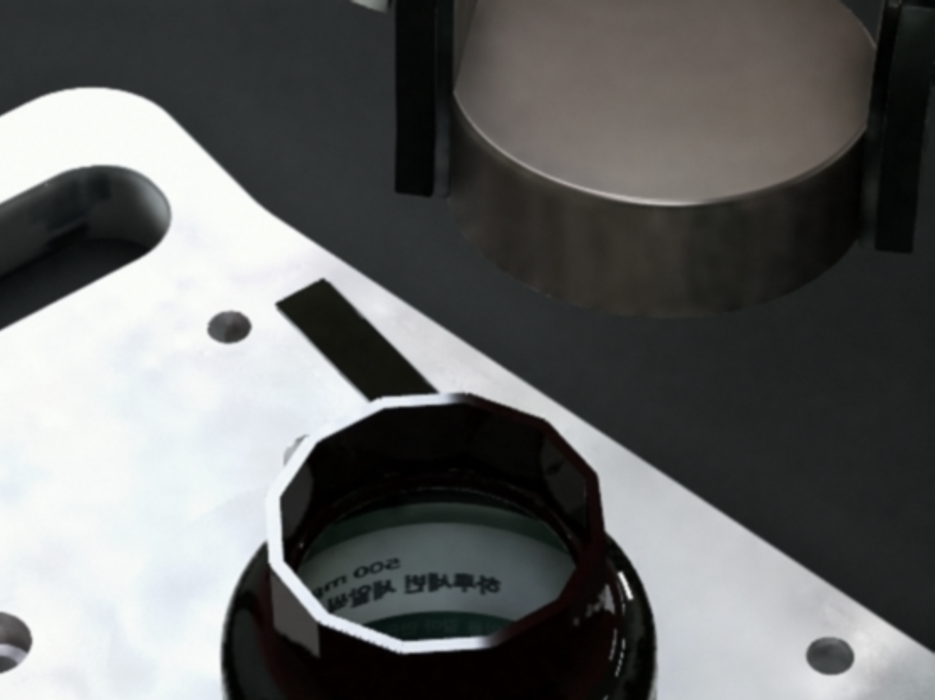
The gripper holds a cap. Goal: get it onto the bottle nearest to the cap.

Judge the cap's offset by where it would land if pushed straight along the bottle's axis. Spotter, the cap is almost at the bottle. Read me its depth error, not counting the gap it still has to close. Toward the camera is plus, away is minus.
-1.9 mm
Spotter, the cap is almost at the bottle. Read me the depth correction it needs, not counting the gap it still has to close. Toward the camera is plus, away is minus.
+1.9 mm
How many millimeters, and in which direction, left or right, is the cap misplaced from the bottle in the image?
29.4 mm, right
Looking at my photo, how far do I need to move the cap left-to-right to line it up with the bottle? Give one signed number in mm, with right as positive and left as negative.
-29.4 mm
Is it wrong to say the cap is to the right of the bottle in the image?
No
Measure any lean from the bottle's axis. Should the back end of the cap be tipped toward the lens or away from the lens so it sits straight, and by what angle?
Toward the lens, 6°
